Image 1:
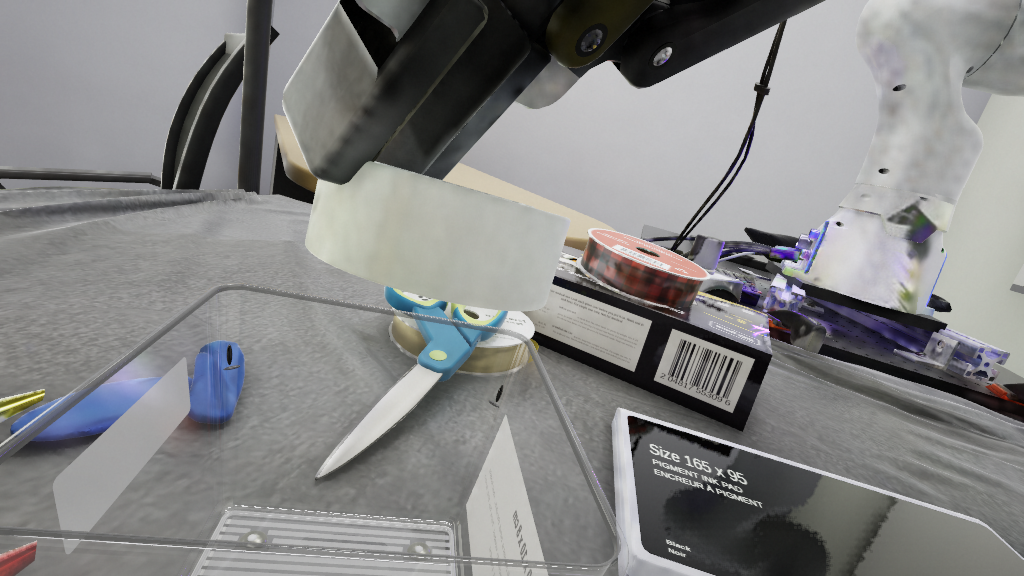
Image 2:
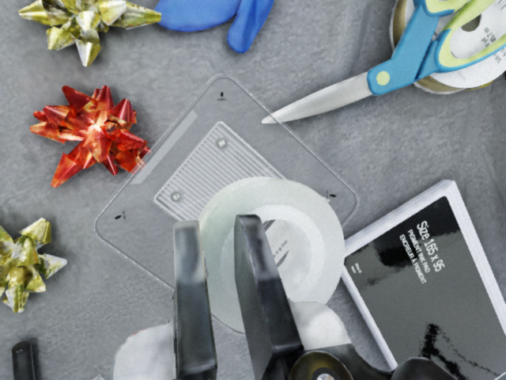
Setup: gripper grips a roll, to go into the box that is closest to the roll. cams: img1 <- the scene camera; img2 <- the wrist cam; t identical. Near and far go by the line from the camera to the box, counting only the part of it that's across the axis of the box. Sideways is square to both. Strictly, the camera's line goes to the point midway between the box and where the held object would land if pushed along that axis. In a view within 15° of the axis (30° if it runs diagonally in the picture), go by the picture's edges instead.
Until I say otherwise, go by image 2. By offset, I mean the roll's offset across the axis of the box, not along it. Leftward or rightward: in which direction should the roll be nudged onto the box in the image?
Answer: Leftward
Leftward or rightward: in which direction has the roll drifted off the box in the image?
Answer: Rightward
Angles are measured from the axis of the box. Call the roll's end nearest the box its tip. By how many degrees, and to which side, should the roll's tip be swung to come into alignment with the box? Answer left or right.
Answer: 6 degrees, right
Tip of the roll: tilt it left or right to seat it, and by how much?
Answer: Right by 6°
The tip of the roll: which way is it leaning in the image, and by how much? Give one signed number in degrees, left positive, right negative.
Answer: 6°
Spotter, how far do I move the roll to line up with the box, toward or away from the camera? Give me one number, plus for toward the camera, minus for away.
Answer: +8.0 mm
